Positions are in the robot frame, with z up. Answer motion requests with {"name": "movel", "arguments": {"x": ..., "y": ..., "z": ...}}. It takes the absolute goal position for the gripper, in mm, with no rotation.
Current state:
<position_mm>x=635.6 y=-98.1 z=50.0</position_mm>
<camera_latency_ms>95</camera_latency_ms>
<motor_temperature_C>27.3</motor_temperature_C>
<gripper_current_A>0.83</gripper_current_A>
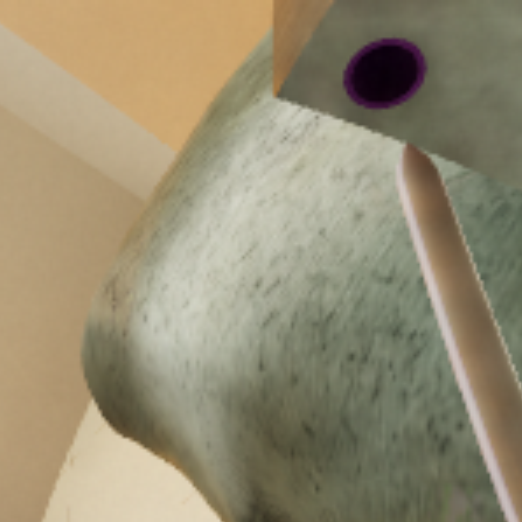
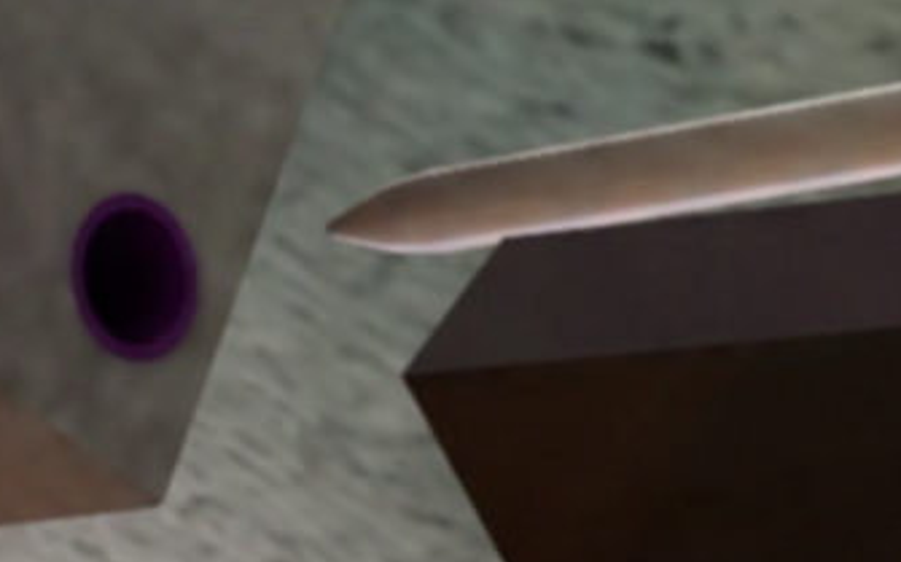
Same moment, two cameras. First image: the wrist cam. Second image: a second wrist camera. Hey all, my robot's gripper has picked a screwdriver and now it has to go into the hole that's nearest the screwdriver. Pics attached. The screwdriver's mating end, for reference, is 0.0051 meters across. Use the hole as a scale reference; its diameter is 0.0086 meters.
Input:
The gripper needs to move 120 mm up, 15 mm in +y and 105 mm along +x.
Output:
{"name": "movel", "arguments": {"x": 740.6, "y": -83.1, "z": 170.0}}
